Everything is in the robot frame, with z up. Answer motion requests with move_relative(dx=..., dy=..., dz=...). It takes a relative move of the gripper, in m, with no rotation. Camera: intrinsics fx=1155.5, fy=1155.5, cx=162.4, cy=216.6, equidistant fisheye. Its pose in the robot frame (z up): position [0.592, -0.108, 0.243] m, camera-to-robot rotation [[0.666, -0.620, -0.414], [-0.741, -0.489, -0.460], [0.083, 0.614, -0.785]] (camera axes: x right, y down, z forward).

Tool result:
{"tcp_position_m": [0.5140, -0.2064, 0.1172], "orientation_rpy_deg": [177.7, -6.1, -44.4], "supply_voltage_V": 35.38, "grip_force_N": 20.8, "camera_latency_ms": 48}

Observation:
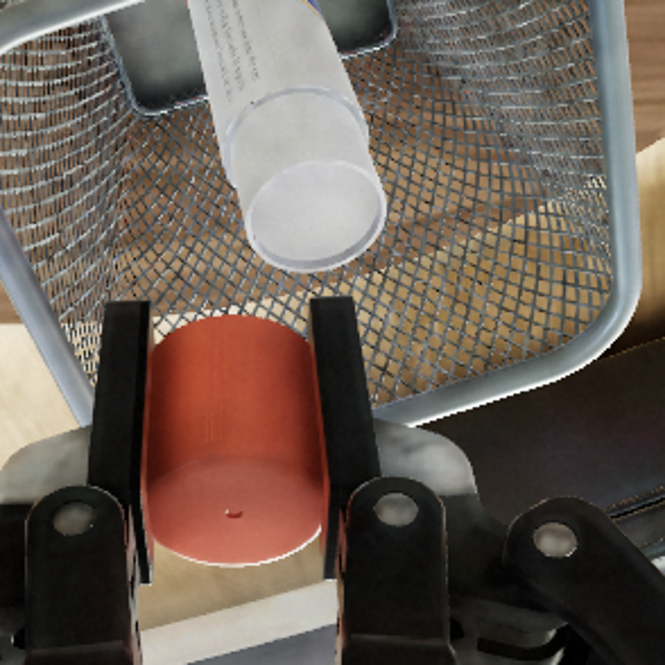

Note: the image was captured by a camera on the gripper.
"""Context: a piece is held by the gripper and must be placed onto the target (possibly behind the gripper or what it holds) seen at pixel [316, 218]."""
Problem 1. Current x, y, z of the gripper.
[0.5140, -0.2064, 0.1172]
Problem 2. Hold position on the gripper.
move_relative(dx=0.0000, dy=0.0000, dz=0.0000)
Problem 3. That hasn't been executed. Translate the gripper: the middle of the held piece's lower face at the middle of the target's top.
move_relative(dx=0.0200, dy=-0.0034, dz=-0.0217)
